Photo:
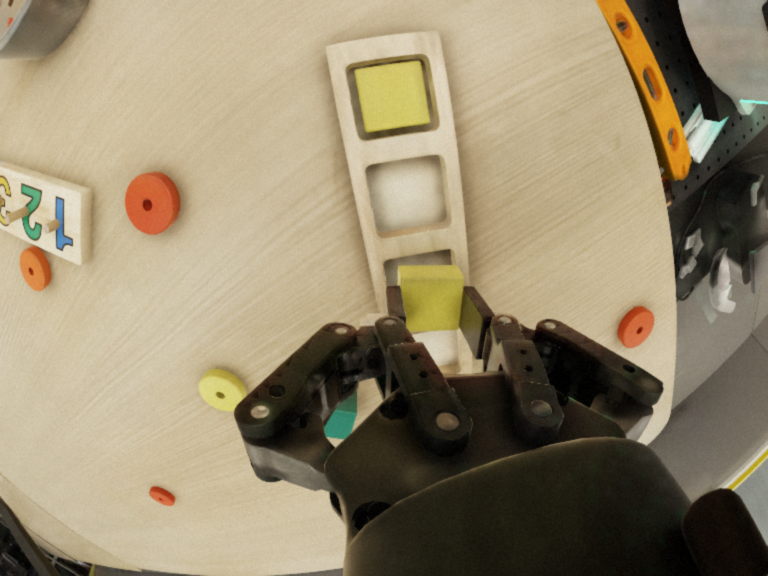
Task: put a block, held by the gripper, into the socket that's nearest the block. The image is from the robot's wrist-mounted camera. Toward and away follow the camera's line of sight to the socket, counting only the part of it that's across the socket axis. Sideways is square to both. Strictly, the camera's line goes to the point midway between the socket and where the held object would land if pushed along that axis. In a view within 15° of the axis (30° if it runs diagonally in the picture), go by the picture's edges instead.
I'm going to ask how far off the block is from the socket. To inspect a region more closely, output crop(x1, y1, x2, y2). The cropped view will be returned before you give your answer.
crop(340, 180, 500, 340)
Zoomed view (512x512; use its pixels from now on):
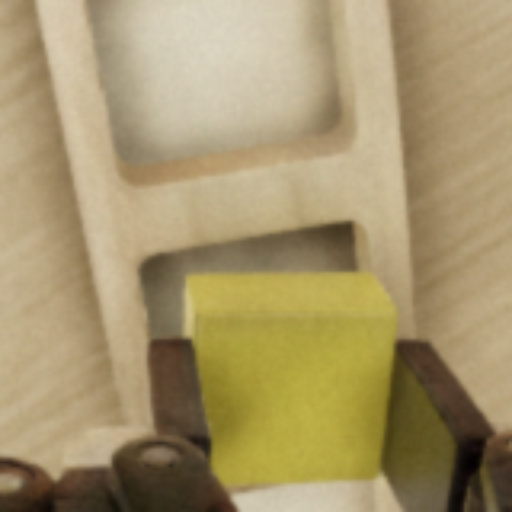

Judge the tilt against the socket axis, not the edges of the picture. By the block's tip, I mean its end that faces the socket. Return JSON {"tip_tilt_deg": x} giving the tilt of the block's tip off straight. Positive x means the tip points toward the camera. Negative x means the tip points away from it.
{"tip_tilt_deg": -3}

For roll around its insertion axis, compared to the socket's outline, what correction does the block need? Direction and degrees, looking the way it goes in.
Counterclockwise 10°

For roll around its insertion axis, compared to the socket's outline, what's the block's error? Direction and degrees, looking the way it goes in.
Clockwise 10°

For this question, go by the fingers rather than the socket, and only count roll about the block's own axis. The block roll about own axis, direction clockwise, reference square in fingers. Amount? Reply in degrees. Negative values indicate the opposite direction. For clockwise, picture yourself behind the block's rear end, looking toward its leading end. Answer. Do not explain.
-1

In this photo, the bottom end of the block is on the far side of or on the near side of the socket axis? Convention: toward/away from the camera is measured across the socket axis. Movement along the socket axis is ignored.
far side

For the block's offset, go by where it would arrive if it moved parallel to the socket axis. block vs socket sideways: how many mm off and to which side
1 mm, right

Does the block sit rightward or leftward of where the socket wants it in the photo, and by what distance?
Rightward, 1 mm
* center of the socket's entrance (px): [265, 340]
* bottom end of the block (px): [275, 357]
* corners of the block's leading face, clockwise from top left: [184, 272], [374, 270], [357, 434], [180, 439]
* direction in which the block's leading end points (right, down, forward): [-0.05, -0.41, 0.91]
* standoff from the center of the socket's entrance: 5 mm
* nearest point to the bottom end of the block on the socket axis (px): [269, 354]
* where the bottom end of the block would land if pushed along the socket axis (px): [271, 344]
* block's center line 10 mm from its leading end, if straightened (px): [286, 385]
